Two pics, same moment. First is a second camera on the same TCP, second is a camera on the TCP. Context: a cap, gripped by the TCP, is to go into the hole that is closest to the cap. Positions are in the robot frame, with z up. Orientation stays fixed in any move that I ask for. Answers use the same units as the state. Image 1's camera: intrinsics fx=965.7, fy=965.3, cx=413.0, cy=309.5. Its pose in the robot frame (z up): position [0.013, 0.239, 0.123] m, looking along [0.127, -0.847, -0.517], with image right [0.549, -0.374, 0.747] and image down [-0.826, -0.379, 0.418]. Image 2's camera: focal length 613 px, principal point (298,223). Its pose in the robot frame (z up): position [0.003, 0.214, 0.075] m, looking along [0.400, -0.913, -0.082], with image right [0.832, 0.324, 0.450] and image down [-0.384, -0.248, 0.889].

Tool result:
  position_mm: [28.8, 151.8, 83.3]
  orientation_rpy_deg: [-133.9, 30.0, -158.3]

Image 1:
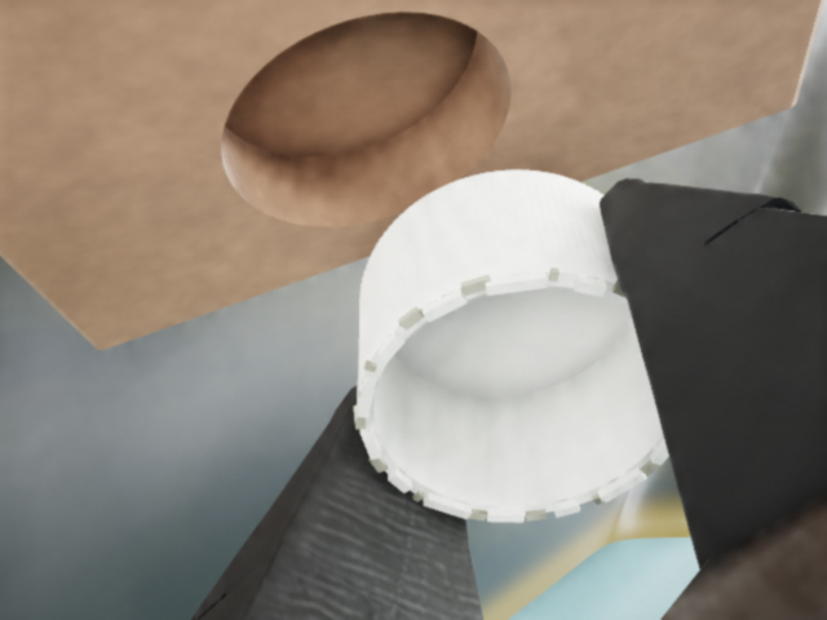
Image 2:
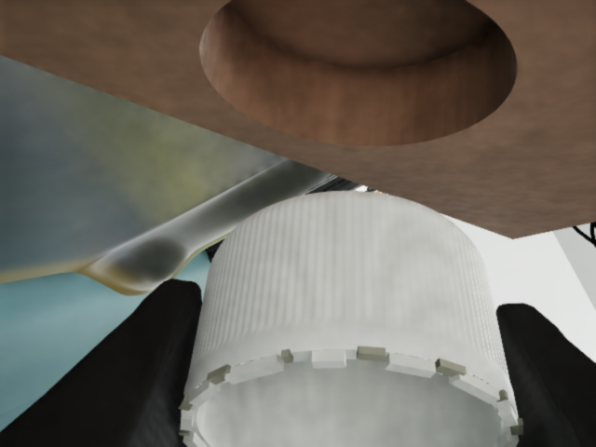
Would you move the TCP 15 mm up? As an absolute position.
[28.8, 151.8, 98.3]
